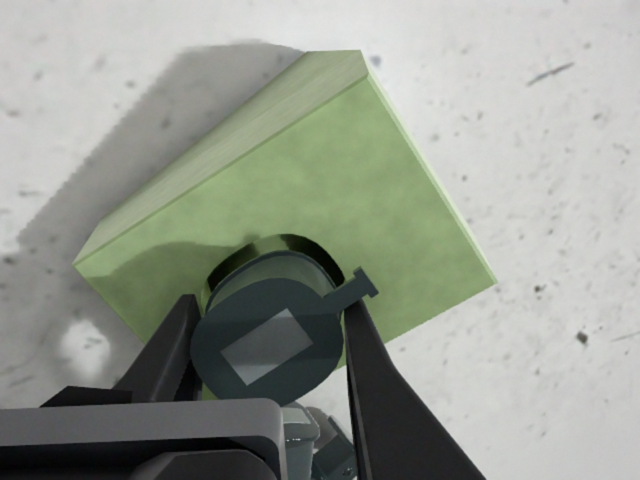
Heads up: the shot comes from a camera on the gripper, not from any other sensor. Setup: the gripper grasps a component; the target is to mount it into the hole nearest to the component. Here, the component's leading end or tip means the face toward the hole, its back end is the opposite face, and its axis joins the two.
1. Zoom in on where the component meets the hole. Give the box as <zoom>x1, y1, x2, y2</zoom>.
<zoom>120, 160, 380, 420</zoom>
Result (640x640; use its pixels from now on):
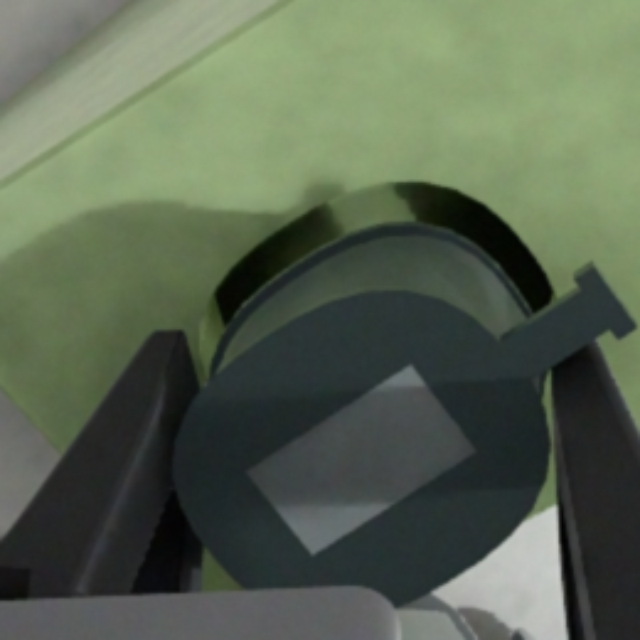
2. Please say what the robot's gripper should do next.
Tilt the component's back end 2.5° to the right and 9.1° away from the viewer, pivoting on its leading end. Then push it straight in.
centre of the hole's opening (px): [380, 339]
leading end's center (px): [378, 373]
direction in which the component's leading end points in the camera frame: [0.01, -0.28, 0.96]
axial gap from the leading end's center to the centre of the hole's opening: 6.6 mm
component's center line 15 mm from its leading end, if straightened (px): [371, 459]
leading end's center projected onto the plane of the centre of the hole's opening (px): [381, 340]
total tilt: 9.4°
